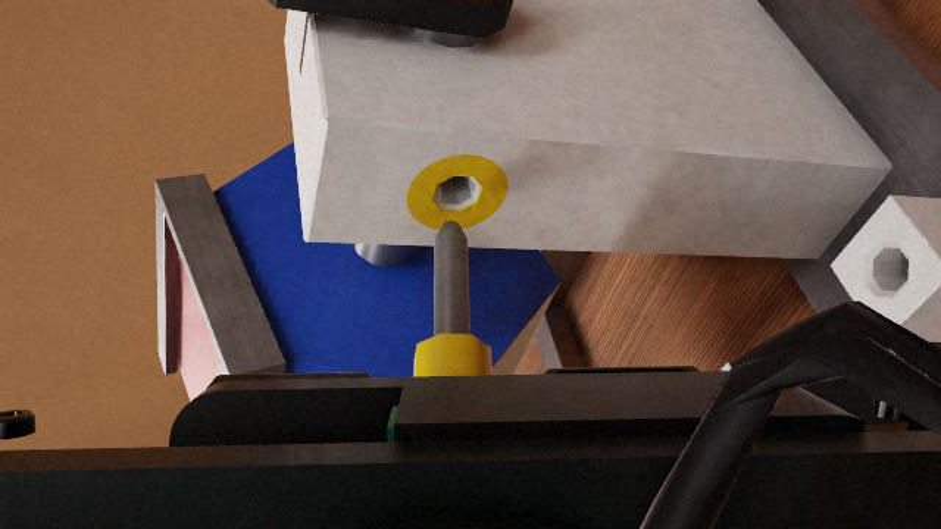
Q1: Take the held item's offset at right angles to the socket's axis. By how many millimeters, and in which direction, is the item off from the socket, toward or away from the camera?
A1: 1 mm away from the camera
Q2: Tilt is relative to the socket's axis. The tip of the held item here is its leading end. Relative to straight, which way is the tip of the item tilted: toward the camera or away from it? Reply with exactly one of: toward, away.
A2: toward
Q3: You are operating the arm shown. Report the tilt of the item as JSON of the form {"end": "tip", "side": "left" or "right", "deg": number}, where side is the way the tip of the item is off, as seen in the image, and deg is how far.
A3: {"end": "tip", "side": "right", "deg": 11}
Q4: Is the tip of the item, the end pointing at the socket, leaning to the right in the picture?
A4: Yes
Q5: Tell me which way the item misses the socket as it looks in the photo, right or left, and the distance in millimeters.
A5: Left, 4 millimeters
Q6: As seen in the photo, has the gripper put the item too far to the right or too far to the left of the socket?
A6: It has put it too far to the left.
